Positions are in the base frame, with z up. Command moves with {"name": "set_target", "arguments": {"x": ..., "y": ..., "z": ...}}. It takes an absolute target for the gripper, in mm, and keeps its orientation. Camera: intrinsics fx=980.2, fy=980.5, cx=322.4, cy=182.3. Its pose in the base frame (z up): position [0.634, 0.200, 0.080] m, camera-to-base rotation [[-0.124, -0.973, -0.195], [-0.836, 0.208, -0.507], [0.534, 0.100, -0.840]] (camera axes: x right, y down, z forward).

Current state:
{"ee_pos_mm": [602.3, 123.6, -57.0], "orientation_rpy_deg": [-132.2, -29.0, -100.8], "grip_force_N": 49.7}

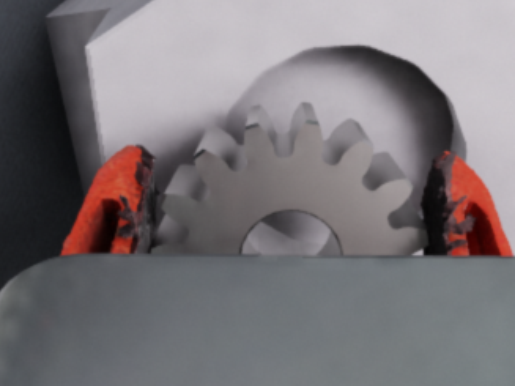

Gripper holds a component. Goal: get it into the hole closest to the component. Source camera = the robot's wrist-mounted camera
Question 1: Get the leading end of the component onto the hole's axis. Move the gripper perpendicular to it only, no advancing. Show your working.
Now at [602.3, 123.6, -57.0]
Move by [6.0, -8.4, 6.5]
x: 602.3 + 6.0 = 608.3
y: 123.6 - 8.4 = 115.2
z: -57.0 + 6.5 = -50.5
Answer: {"name": "set_target", "arguments": {"x": 608.3, "y": 115.2, "z": -50.5}}
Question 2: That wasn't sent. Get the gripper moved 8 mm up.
{"name": "set_target", "arguments": {"x": 602.3, "y": 123.6, "z": -49.0}}
